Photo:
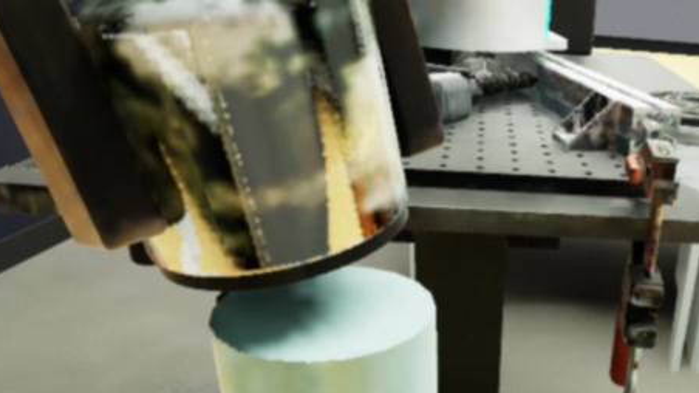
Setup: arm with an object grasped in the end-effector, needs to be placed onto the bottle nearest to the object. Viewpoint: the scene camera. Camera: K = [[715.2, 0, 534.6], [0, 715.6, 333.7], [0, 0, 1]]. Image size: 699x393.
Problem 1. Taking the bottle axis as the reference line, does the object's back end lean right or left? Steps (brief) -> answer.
Lower end at (287, 232)
30 mm back along its center line: (218, 17)
If it were straight, that would be at (265, 14)
The difference has a component of 48.2 px left
At about 8.35 px/mm, that's 48.2 / 8.35 = 5.8 mm
Its back end leans asin(5.8 / 30) = 11° that way, so its lower end points right
=> Left
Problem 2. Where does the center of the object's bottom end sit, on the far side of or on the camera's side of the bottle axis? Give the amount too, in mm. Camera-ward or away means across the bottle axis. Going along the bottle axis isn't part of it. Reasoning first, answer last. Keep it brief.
Lower end at (287, 232), bottle at (325, 306)
Gap along the axis ≈ 8.8 mm
Pushed straight on, it lands at (293, 286)
Its miss has a component of 21.6 px away from the camera
Scale that way ≈ 2.77 px/mm
Offset = 21.6 / 2.77 = 7.8 mm
=> Far side, 7.8 mm
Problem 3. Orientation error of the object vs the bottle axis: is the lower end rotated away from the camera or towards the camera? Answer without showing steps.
Away
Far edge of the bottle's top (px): (320, 264)
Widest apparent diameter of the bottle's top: 227 px
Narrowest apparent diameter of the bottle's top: 95 px
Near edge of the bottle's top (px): (333, 360)
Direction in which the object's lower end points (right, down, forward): [0.11, 0.84, 0.54]
